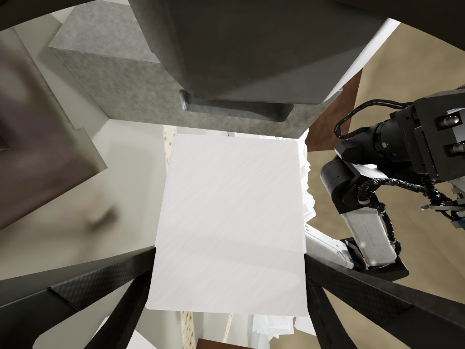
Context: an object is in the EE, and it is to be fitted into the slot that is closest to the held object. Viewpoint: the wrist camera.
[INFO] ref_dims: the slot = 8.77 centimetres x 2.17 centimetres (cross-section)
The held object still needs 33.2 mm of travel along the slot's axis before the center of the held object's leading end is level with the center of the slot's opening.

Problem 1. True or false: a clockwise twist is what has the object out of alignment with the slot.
False
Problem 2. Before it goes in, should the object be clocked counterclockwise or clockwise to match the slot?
clockwise
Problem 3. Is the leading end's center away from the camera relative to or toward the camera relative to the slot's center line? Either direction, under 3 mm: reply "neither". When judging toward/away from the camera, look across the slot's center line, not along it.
neither
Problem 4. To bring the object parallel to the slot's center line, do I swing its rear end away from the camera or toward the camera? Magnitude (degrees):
Toward, 4°
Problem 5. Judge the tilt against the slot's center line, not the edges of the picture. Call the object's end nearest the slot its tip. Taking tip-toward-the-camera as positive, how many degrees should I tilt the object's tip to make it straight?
-4 degrees
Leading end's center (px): (235, 141)
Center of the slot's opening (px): (237, 107)
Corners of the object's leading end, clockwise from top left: (173, 132), (298, 139), (289, 150), (181, 144)
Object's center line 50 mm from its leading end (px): (232, 213)
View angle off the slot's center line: 47°
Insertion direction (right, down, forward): [0.03, -0.93, 0.36]
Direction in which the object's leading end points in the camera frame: [0.05, -0.96, 0.29]
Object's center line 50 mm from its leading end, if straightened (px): (233, 213)
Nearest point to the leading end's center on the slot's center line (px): (236, 143)
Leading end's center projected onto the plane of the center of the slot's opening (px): (236, 105)
